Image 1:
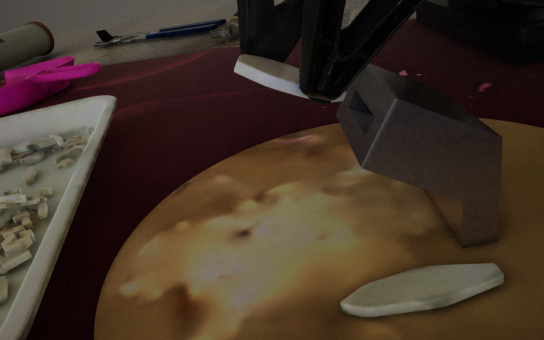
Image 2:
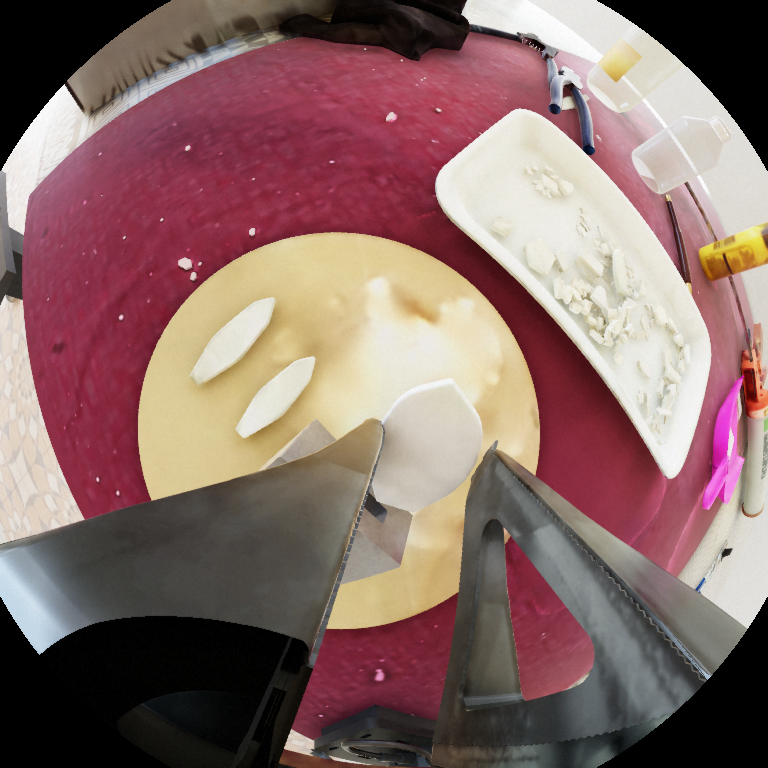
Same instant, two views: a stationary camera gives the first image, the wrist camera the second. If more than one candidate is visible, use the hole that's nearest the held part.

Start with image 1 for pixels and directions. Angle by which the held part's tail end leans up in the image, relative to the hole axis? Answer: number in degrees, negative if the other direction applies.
-4
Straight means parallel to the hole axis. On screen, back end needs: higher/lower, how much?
Higher, 4°
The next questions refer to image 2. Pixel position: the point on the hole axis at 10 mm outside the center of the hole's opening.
(377, 472)
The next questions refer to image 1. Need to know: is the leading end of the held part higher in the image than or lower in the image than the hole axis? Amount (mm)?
Higher, 3.7 mm
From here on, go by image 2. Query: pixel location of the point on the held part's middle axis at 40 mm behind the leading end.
(455, 387)
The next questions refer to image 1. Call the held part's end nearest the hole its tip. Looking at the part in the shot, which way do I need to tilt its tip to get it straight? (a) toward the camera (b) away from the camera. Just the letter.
a
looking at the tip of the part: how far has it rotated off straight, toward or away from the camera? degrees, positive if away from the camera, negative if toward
+27°
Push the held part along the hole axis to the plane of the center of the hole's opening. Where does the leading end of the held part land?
(355, 97)
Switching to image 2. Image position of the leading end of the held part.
(394, 504)
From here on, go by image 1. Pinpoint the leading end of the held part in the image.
(336, 91)
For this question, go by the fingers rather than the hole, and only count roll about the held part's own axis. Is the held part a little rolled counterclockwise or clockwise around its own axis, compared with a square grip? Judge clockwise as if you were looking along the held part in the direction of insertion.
Clockwise
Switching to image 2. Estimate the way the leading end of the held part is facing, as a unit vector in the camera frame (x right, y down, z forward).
[-0.32, 0.85, 0.42]
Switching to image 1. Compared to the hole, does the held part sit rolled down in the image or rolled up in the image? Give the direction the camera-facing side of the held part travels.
Up
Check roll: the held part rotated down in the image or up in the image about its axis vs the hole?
Up
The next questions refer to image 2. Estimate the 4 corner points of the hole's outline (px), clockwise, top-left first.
(323, 447), (388, 510), (383, 524), (314, 459)
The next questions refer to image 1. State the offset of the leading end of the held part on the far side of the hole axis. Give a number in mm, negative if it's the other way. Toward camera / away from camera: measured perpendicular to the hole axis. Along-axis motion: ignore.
10.3
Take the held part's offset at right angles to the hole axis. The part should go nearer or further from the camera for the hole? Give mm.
Nearer, 10.3 mm.
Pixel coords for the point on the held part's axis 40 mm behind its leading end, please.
(237, 65)
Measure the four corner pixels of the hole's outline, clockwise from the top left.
(355, 90), (375, 117), (365, 136), (348, 106)
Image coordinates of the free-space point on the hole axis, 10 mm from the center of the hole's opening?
(332, 101)
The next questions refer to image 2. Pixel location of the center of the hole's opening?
(353, 487)
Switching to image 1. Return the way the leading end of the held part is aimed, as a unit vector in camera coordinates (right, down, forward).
[0.81, 0.09, 0.58]
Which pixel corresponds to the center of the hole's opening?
(360, 111)
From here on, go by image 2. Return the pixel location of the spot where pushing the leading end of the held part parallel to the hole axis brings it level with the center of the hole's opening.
(376, 513)
